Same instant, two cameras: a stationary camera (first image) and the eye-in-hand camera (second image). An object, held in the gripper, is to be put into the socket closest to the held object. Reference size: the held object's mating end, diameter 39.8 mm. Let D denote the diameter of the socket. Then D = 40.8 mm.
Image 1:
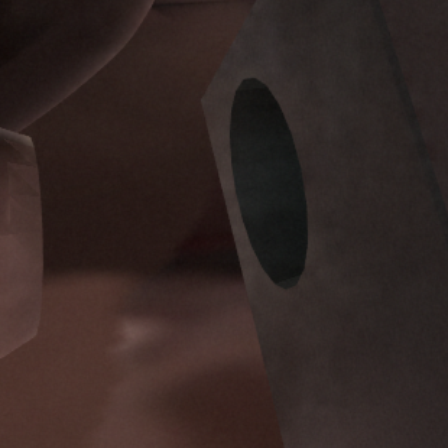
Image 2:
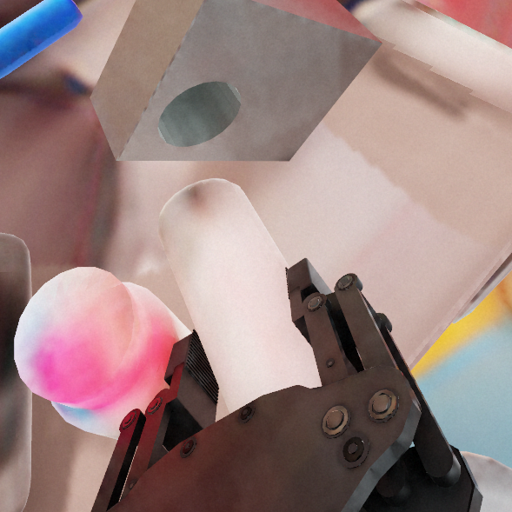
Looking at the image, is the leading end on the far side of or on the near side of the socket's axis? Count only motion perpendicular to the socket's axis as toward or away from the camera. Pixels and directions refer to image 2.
Far side
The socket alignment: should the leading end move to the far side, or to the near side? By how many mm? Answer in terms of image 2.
Near side, 12.3 mm
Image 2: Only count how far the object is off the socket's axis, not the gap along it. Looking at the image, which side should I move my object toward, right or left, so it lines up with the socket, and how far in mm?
Right, 20.2 mm
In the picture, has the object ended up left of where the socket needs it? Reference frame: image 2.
Yes
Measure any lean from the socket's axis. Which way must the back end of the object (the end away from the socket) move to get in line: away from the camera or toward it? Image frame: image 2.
Away from the camera
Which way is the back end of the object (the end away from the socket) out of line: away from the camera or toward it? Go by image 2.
Toward it
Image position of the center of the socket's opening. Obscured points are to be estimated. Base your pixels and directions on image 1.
x=264, y=182
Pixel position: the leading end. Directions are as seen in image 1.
x=29, y=234
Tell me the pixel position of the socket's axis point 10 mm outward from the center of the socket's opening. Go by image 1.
x=206, y=195
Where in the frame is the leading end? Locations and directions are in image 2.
x=199, y=208
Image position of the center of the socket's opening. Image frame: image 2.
x=200, y=115
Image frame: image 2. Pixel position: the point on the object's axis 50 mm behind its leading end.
x=252, y=313
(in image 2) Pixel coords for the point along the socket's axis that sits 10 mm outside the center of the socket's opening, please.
x=210, y=131
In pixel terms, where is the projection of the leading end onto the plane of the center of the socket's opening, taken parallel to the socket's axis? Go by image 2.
x=169, y=151
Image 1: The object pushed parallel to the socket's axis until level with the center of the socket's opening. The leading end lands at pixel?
x=230, y=188
